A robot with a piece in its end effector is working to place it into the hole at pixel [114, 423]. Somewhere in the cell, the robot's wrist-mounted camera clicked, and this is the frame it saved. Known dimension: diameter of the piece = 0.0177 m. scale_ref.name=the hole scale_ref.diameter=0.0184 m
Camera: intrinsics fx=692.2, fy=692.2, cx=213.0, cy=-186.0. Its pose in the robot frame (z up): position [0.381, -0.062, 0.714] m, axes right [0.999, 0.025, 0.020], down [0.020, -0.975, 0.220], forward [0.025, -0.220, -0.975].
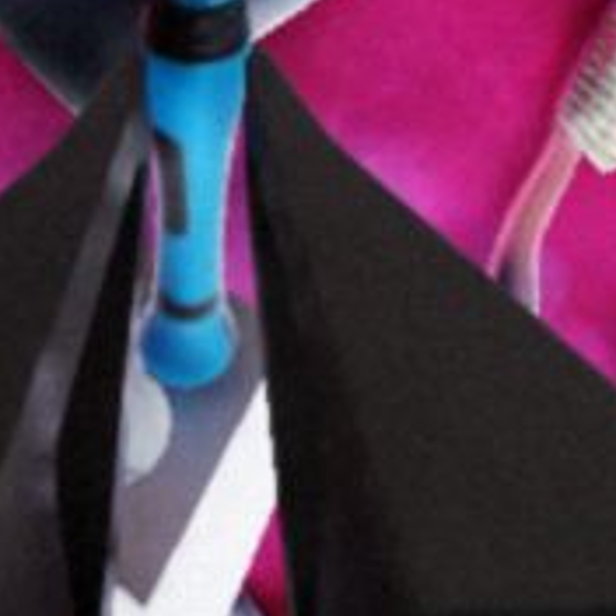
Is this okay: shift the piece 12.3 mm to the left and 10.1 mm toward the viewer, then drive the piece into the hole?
Not yet. Swing the piece's rear end 3 deg away from the viewer, pivoting on its leading end. Then make that move, and guide it straight in.
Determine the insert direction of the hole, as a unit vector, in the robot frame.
[0.00, -1.00, 0.00]
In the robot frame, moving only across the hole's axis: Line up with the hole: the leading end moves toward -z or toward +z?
+z
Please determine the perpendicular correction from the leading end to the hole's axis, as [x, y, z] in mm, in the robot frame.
[-11.7, 0.0, 10.8]
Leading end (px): x=186, y=338
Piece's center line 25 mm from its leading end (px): x=190, y=227
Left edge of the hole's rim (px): x=57, y=426
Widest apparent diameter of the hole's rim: 125 px
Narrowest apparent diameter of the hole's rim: 109 px
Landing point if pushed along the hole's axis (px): x=186, y=358
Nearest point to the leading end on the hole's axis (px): x=113, y=402
